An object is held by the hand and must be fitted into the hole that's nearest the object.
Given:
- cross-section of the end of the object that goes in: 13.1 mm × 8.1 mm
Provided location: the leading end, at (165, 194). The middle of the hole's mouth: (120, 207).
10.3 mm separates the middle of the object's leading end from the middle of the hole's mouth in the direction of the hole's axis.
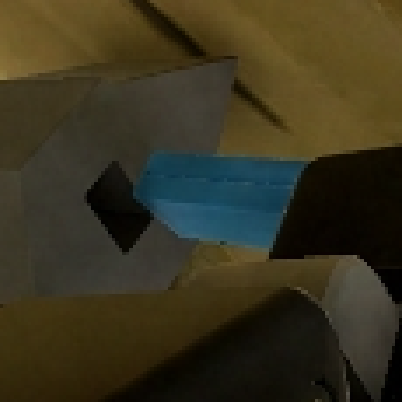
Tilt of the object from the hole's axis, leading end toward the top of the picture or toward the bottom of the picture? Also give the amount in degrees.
0.5° up

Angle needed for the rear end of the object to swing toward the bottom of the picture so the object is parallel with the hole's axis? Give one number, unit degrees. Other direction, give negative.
-0.5

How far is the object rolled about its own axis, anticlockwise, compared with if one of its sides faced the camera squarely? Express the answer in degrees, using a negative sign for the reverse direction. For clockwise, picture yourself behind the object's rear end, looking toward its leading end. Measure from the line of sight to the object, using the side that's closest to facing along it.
-26.7

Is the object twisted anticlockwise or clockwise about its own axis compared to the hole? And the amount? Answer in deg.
14.1° anticlockwise
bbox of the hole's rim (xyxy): [83, 158, 154, 256]
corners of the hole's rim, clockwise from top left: (115, 158), (154, 217), (125, 256), (83, 196)
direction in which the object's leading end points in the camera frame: [-0.76, 0.04, 0.65]
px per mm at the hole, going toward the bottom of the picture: 6.2
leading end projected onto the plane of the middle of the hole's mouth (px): (121, 190)
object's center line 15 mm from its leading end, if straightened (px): (238, 200)
